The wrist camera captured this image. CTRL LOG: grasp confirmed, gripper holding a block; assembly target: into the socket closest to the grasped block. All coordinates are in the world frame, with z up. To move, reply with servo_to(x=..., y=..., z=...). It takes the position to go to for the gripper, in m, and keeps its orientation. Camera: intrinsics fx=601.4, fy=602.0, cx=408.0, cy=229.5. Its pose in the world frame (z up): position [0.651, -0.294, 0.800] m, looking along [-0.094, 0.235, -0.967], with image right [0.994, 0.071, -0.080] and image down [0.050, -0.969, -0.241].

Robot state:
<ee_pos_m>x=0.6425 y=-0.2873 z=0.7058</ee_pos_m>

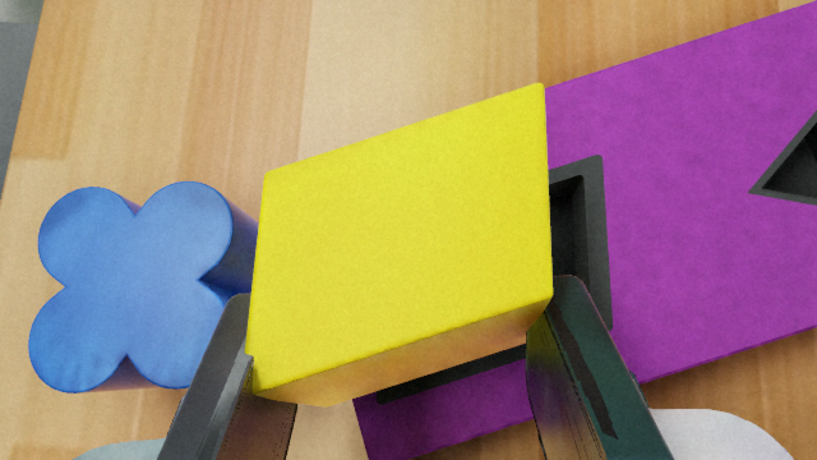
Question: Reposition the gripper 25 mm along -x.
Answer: servo_to(x=0.6175, y=-0.2873, z=0.7058)
